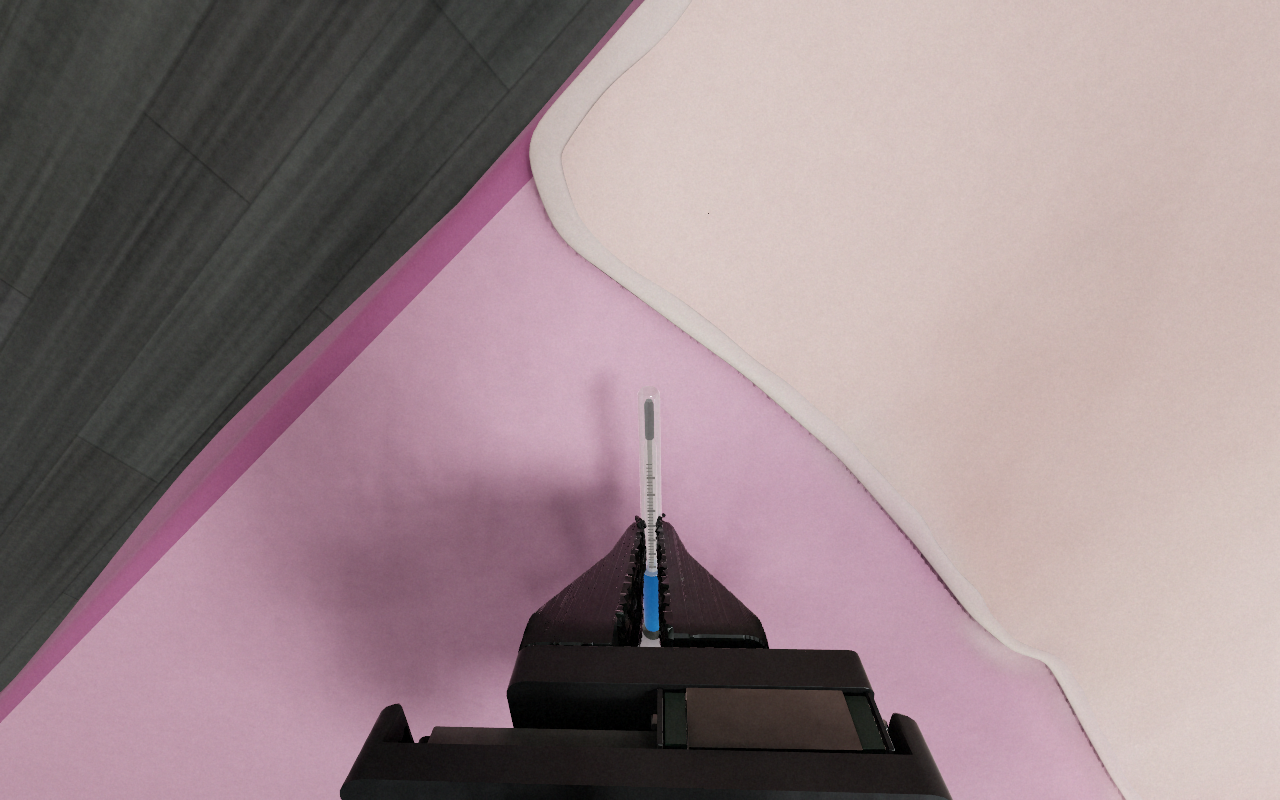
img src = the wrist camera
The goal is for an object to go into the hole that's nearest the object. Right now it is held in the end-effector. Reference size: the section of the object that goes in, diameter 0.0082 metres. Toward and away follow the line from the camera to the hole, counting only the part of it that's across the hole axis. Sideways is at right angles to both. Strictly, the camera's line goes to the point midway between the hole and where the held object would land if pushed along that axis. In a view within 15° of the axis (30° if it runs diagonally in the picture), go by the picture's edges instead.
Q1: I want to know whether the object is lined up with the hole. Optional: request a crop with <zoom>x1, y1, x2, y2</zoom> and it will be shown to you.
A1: <zoom>620, 570, 720, 670</zoom>
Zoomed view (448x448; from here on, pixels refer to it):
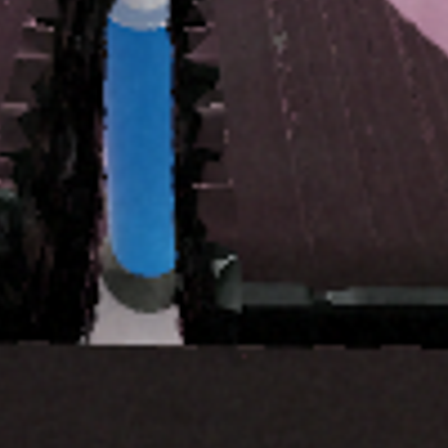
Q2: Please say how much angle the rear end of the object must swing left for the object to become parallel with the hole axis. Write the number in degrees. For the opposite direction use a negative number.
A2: -14
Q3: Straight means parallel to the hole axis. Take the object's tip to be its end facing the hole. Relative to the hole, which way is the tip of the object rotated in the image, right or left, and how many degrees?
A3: Right, 14 degrees
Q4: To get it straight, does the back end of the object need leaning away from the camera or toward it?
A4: Toward the camera
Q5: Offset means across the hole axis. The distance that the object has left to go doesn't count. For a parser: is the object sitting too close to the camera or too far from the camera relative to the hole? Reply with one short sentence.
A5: It is too far from the camera.
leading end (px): (149, 242)
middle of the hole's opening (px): (145, 263)
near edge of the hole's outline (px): (124, 306)
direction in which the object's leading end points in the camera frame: [0.03, 0.82, 0.58]
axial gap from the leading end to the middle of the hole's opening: 1 mm
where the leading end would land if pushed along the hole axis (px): (147, 247)
